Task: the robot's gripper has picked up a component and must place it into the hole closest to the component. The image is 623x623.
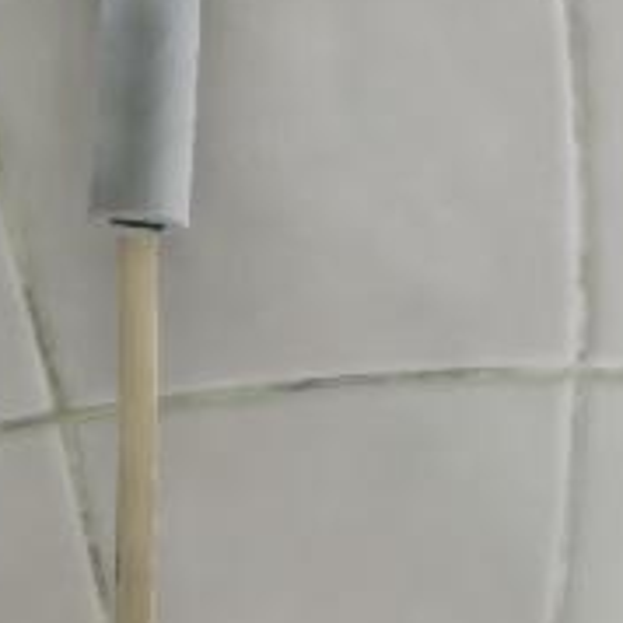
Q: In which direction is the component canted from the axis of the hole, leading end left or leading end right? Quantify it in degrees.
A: Left, 4°
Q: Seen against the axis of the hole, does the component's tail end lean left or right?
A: Right
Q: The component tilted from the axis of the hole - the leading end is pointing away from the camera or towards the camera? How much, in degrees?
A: Away, 2°
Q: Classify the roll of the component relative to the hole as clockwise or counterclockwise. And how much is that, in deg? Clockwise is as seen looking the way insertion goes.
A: Hard to tell from this view: probably between 21° clockwise and 22° counterclockwise. I'd look again from closer, or from another side.
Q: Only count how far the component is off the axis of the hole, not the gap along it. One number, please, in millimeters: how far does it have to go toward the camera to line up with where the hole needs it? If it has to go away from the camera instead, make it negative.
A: -3.6 mm
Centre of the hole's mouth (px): [137, 224]
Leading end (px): [136, 237]
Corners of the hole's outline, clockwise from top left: [111, 218], [165, 224], [162, 230], [109, 224]
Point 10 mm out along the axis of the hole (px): [132, 285]
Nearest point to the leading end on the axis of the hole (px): [135, 243]
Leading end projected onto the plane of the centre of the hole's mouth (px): [137, 218]
